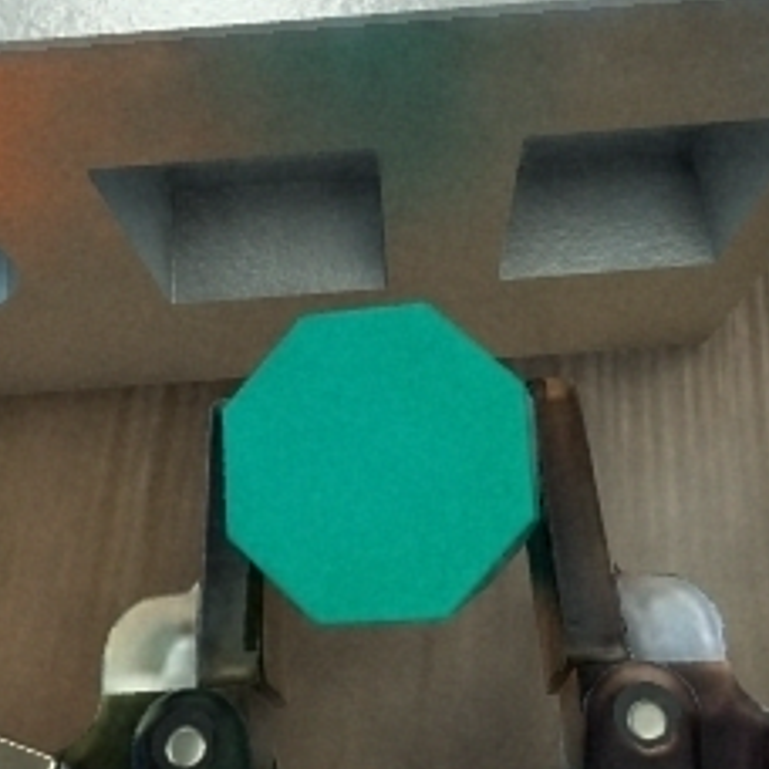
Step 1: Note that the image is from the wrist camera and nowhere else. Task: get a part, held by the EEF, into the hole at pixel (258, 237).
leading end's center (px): (398, 338)
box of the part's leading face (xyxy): [289, 299, 480, 366]
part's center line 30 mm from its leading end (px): (411, 555)
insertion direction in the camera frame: [-0.07, -0.95, 0.31]
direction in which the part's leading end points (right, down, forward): [-0.06, -0.99, 0.12]
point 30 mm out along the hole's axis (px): (263, 430)
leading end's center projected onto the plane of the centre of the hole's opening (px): (389, 220)
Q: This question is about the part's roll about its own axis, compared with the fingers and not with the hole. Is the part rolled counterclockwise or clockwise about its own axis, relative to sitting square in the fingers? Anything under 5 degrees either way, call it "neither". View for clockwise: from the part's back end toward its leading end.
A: counterclockwise
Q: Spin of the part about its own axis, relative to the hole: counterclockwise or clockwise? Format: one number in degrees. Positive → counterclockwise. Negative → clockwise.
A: +11.5
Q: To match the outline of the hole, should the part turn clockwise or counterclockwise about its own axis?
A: clockwise
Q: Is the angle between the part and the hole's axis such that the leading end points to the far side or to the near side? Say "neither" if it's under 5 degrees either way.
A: near side
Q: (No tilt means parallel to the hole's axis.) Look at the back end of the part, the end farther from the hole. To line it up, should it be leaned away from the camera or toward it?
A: Toward it
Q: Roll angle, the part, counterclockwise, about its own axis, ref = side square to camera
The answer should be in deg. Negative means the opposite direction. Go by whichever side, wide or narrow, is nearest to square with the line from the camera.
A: +11.4
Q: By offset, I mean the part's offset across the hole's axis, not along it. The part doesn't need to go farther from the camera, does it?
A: Yes, it does.
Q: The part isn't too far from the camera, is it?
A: No, it isn't.
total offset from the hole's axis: 20 mm
